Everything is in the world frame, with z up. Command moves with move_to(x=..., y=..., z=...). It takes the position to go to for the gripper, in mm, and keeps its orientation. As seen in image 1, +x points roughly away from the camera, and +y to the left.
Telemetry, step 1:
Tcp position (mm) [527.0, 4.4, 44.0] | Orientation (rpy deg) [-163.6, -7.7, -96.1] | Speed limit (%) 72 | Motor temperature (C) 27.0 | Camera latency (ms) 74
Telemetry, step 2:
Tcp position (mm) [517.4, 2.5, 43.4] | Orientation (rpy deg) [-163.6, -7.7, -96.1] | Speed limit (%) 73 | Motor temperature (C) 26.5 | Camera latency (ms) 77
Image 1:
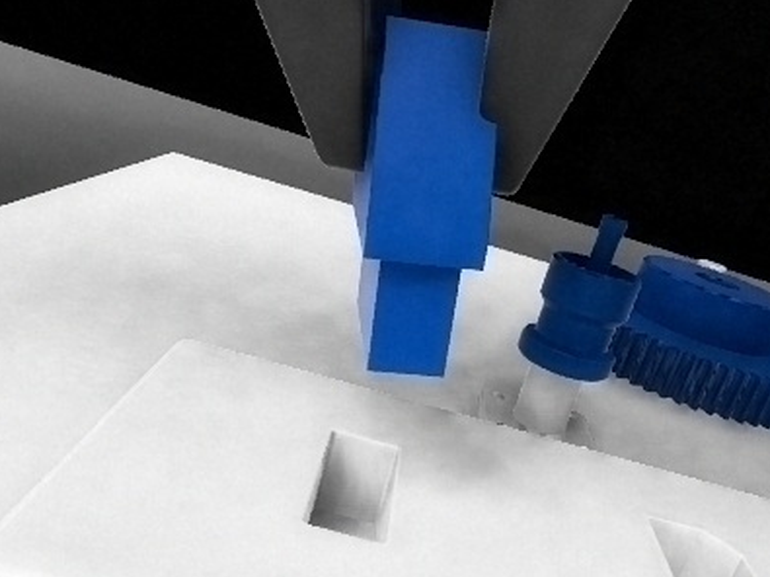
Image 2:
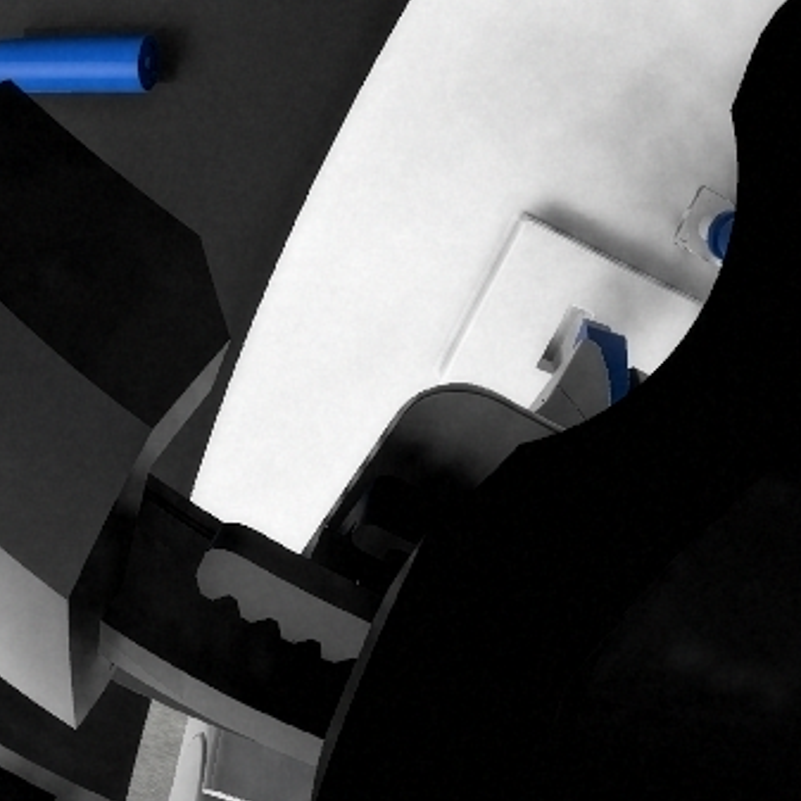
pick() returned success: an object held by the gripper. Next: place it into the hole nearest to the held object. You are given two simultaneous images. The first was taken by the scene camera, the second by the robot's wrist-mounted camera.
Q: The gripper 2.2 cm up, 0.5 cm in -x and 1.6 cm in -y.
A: move_to(x=512.4, y=-13.5, z=65.4)
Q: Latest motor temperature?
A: 26.5 C
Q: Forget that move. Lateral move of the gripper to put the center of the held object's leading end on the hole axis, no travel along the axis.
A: move_to(x=515.3, y=2.4, z=43.4)
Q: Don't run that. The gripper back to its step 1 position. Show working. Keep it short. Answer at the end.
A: Now at [517.4, 2.5, 43.4]
Move by [9.6, 1.9, 0.6]
x: 517.4 + 9.6 = 527.0
y: 2.5 + 1.9 = 4.4
z: 43.4 + 0.6 = 44.0
So: move_to(x=527.0, y=4.4, z=44.0)
